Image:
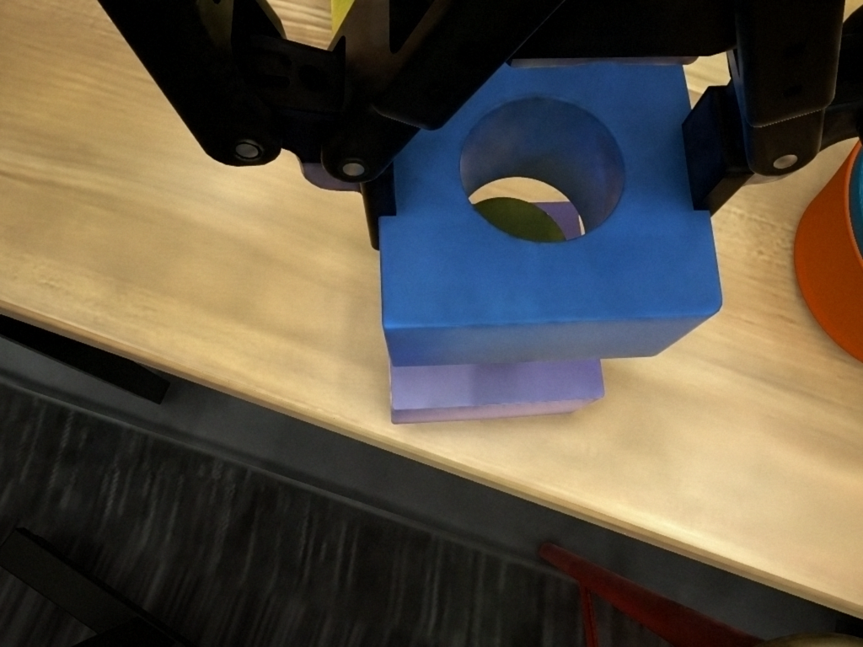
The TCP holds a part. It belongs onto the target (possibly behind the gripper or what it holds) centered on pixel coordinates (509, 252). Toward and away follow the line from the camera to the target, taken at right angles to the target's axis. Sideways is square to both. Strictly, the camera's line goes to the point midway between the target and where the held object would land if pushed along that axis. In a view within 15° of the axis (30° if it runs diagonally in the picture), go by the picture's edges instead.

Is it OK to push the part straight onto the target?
No. Tilt the part's top 3° to the right, pivoting on its leading end. Shift the part 1.7 mm toward the viewer. Then guide it straight on.

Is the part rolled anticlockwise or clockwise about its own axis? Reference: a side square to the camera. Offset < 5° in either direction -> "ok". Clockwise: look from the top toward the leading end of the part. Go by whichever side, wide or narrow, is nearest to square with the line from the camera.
anticlockwise
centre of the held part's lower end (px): [517, 235]
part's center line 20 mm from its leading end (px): [529, 203]
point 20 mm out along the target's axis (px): [524, 223]
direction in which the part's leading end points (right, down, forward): [-0.01, 0.28, 0.96]
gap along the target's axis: 8.8 mm
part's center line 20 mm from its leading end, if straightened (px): [534, 203]
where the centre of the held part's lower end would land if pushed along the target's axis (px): [511, 247]
